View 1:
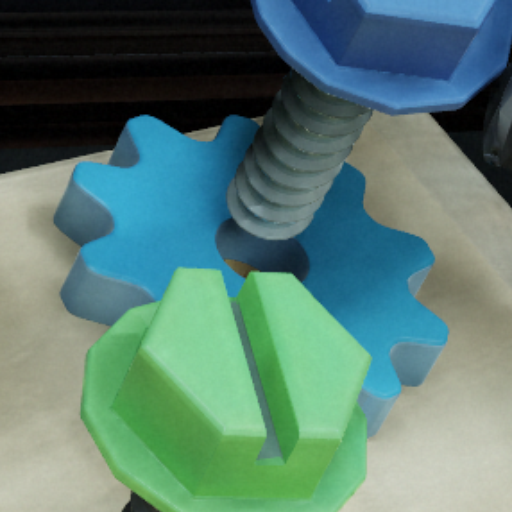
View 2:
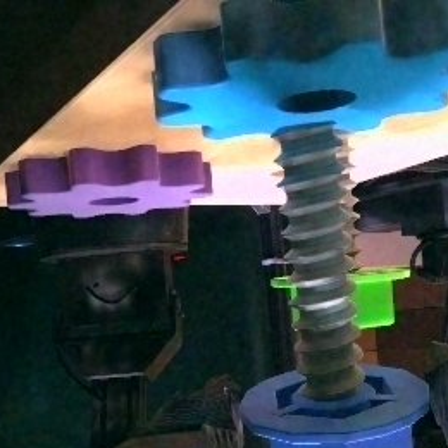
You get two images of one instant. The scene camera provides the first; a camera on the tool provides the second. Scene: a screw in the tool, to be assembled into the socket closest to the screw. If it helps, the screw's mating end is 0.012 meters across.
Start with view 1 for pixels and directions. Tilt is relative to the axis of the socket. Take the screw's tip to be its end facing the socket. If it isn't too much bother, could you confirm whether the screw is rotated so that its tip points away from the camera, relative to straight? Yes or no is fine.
Yes
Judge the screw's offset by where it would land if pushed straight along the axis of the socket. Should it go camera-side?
Yes.
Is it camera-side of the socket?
No.
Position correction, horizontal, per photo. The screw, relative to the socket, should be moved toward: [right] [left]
Right
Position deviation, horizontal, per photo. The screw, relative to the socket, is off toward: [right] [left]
Left
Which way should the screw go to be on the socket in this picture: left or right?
right
